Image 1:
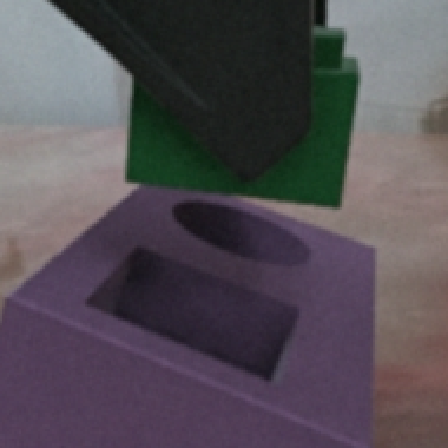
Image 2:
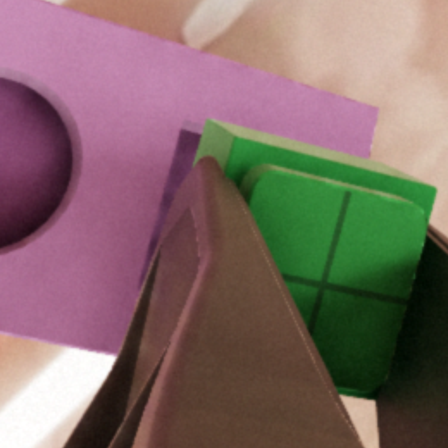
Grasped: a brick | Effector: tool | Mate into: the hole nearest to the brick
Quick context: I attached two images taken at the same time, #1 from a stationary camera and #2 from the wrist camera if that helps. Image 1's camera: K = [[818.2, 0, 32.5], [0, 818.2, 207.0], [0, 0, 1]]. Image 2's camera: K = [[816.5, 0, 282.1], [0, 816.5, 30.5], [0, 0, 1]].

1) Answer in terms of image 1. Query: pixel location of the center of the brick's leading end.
(240, 173)

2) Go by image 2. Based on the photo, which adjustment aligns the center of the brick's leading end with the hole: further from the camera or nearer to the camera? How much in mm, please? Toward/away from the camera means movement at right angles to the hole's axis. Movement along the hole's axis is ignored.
further, 2.7 mm

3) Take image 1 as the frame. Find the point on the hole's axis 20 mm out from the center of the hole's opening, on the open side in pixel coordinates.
(237, 201)

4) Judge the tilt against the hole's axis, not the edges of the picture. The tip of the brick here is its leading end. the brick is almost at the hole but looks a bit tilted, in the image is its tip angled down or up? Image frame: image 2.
its tip is angled up.

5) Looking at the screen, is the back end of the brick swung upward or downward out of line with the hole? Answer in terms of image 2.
downward

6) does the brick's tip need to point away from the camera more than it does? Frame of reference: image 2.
no

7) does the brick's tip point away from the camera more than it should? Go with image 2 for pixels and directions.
yes

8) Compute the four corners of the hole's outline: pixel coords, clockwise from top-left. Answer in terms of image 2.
(183, 118), (336, 163), (299, 332), (135, 295)

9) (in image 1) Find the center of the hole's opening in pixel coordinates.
(199, 306)

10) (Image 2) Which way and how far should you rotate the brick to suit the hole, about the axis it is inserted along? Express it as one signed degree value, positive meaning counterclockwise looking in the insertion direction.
-2°

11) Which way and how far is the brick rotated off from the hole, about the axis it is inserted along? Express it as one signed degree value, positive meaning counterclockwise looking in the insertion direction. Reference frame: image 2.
+2°

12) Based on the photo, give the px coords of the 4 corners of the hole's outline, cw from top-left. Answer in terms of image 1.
(136, 245), (300, 309), (281, 386), (83, 303)

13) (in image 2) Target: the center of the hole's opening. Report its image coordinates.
(241, 225)

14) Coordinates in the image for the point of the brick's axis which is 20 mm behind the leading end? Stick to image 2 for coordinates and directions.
(312, 275)

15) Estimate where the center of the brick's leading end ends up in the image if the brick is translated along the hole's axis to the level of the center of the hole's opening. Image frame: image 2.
(227, 229)

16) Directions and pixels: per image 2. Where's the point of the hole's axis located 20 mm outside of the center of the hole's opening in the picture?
(279, 230)

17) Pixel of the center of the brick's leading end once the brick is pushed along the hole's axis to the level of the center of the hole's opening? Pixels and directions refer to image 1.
(195, 298)

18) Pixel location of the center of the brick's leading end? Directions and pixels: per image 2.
(272, 236)
